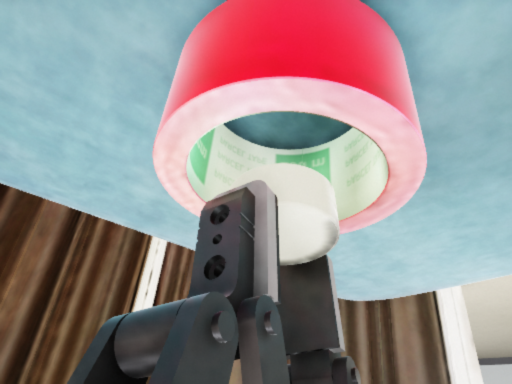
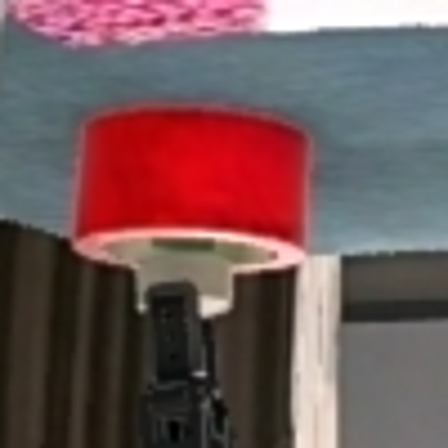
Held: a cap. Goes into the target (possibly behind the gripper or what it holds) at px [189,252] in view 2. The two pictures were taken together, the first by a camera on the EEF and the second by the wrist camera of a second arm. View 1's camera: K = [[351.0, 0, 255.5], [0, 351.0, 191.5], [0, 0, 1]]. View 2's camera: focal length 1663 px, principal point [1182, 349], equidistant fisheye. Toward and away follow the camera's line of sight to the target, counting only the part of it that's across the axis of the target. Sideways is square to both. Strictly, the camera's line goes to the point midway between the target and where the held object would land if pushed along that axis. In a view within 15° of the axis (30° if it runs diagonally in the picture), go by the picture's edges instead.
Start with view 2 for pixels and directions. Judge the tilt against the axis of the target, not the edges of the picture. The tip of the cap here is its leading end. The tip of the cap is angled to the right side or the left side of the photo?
It is angled to the left side.

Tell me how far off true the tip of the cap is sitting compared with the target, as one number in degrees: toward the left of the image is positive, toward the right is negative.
5°

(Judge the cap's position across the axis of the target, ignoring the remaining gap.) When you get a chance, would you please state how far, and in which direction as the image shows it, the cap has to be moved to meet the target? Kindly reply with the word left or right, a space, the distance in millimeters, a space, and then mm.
right 2.2 mm

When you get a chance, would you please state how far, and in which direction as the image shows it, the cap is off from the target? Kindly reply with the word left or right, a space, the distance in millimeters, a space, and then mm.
left 2.2 mm

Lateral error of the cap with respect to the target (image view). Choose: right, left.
Left

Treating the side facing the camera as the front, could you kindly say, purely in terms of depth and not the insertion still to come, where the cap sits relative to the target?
Behind it

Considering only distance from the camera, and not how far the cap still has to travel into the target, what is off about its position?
It is too far from the camera

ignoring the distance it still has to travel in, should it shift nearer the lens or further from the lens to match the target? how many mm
nearer the lens, 2.6 mm

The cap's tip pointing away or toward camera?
away

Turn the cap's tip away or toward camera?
toward

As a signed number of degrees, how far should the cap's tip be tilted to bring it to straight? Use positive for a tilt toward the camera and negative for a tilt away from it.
+5°
